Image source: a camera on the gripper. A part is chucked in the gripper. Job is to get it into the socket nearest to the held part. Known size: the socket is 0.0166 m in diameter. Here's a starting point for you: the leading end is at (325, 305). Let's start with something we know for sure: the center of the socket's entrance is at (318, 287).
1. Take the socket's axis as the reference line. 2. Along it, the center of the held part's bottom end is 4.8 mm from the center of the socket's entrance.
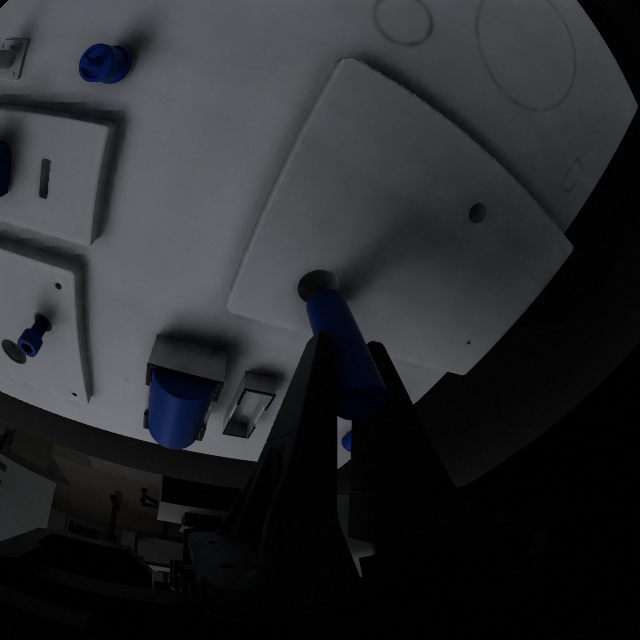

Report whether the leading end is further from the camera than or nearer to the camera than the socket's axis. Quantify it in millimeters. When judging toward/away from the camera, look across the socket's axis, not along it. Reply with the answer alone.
5.7 mm further

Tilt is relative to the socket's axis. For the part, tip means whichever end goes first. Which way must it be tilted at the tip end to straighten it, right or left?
right

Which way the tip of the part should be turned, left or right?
It should be turned to the right.

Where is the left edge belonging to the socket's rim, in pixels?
(298, 293)

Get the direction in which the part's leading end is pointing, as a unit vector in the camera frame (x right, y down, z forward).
[-0.20, -0.61, 0.77]

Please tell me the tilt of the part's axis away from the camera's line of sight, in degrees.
38

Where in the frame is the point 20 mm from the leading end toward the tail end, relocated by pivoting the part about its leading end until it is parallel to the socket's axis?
(334, 339)

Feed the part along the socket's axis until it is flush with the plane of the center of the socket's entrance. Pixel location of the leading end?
(324, 298)
